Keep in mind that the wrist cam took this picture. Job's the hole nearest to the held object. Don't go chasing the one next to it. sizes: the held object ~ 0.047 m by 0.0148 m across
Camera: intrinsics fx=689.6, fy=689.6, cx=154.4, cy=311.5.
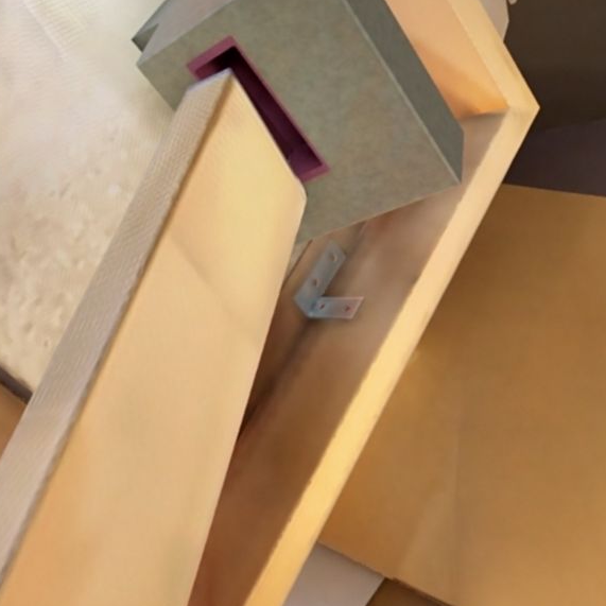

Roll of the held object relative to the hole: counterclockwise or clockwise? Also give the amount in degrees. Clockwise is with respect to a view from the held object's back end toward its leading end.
6° clockwise
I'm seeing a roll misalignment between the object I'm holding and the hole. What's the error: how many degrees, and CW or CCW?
6° CW
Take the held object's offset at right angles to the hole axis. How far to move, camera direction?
2.5 mm away from the camera.
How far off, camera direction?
2.5 mm too close to the camera.
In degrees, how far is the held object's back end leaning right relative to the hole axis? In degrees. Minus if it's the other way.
-1
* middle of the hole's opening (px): [260, 119]
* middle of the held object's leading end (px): [250, 142]
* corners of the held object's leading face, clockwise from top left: [187, 86], [231, 65], [309, 194], [266, 207]
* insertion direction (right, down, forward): [0.30, -0.74, 0.60]
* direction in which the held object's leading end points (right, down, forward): [0.31, -0.74, 0.59]
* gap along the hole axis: 15.4 mm
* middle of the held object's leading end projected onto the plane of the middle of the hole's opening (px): [261, 112]
